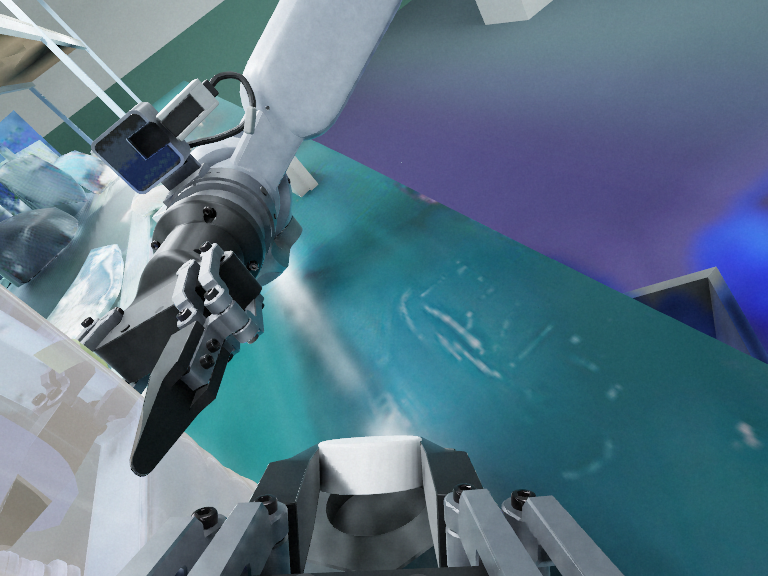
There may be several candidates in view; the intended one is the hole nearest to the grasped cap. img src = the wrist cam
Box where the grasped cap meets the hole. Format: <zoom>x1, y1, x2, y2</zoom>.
<zoom>270, 336, 510, 576</zoom>
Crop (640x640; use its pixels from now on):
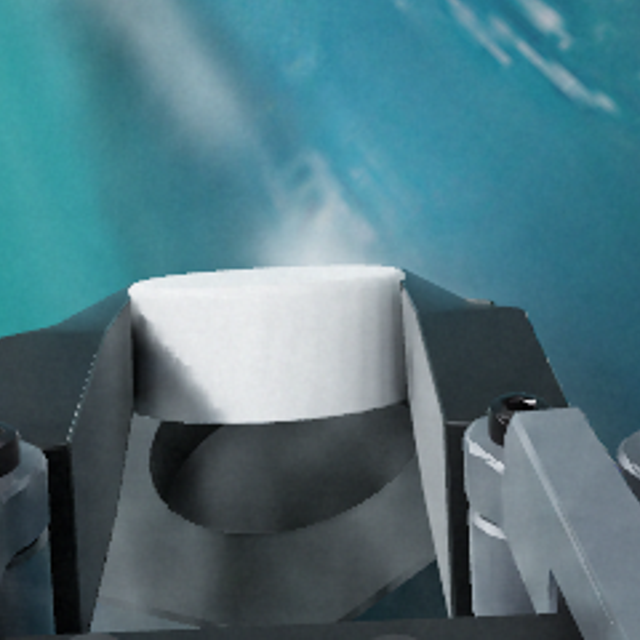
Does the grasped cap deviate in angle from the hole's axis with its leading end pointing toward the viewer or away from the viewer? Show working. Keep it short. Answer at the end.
If it were straight, the grasped cap would be seen about 55° from end-on
It's seen about 82° from end-on
Its back end leans 82 - 55 = 27° away from the viewer, so its leading end points toward the viewer
=> toward
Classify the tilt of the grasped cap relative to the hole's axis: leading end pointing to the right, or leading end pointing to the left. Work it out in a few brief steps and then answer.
Leading end at x=272, y=398
10 mm back along its center line: x=269, y=317
If it were straight, that would be at x=255, y=331
The difference has a component of 16.6 px to the right
At about 7.79 px/mm, that's 16.6 / 7.79 = 2.1 mm
Its back end leans asin(2.1 / 10) = 12° that way, so its leading end points to the left
=> left
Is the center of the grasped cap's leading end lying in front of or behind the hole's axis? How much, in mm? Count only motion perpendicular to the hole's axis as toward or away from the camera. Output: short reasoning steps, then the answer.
Leading end at x=272, y=398, hole at x=288, y=426
Gap along the axis ≈ 10.4 mm
Pushed straight in, it lands at x=289, y=465
Its miss has a component of 37.9 px toward the viewer
Scale that way ≈ 4.86 px/mm
Offset = 37.9 / 4.86 = 7.8 mm
=> in front, 7.8 mm
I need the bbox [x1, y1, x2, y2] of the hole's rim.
[150, 337, 428, 534]
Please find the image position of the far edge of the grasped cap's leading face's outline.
x=254, y=379
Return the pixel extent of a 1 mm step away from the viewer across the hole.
4.7
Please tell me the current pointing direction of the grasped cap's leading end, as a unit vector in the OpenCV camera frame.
[0.05, 0.97, -0.23]
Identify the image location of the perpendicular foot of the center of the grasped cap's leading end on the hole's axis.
x=272, y=361
